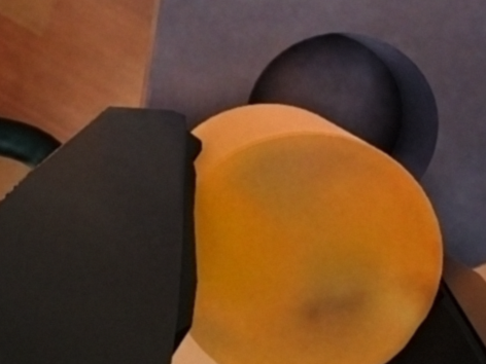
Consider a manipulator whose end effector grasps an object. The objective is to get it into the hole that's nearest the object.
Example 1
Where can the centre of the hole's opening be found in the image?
(343, 127)

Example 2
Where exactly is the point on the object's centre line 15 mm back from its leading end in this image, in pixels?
(289, 236)

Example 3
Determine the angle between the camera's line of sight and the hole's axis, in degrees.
17

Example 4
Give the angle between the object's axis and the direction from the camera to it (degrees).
17

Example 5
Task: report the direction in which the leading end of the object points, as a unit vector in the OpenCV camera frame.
[-0.13, -0.18, 0.98]

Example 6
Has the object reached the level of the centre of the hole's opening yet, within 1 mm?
No

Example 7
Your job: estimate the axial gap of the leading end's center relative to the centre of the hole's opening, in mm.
11

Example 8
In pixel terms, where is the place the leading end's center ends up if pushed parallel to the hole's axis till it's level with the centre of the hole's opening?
(252, 185)

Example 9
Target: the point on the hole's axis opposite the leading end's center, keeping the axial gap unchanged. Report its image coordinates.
(366, 138)

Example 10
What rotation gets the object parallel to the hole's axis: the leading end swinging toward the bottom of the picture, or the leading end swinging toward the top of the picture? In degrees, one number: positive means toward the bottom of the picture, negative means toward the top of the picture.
1

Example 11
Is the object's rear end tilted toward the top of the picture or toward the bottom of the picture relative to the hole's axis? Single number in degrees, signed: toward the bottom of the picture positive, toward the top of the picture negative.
1

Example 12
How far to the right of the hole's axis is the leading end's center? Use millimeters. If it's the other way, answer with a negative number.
-13

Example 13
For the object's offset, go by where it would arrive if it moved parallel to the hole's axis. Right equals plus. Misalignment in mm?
-13 mm

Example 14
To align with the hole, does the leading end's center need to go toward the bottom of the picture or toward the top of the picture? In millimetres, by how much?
8 mm up

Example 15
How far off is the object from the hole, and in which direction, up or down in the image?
8 mm down
